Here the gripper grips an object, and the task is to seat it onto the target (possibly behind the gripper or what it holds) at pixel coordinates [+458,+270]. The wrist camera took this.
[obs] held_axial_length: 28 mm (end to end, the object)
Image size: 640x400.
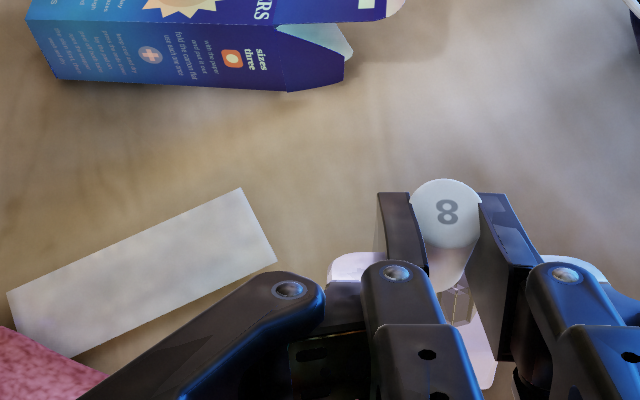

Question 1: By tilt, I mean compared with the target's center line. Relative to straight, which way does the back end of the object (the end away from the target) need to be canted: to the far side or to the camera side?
Far side
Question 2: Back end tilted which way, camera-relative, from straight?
Toward the camera.
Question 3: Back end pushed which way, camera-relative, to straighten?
Away from the camera.
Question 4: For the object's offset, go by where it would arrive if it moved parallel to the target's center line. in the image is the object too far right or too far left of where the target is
too far left
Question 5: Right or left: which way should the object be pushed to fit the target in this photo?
It should be pushed to the right.
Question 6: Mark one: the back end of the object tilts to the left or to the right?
right
